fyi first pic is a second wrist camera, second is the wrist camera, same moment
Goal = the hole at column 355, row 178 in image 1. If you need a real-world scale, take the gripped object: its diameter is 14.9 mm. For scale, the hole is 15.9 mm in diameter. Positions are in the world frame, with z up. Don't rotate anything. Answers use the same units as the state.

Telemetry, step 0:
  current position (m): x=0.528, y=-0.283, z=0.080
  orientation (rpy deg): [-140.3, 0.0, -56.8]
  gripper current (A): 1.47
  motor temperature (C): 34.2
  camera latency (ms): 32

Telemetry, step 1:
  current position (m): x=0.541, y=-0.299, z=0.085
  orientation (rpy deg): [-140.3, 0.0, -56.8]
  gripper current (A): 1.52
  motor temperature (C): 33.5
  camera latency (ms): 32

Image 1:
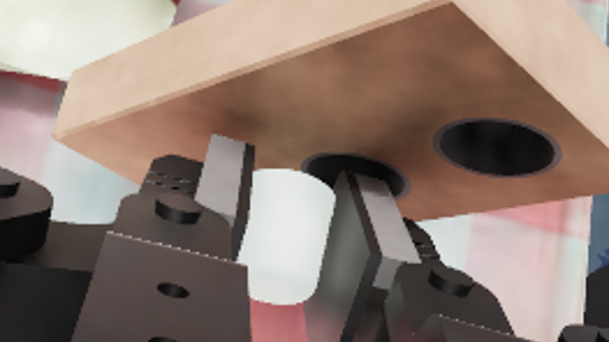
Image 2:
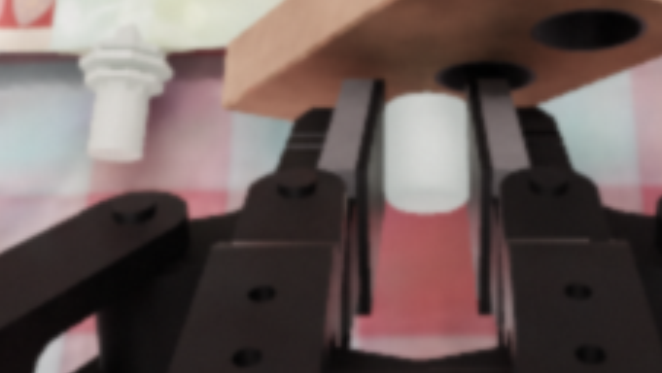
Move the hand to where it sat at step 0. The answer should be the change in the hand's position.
x=-0.013, y=0.016, z=-0.005
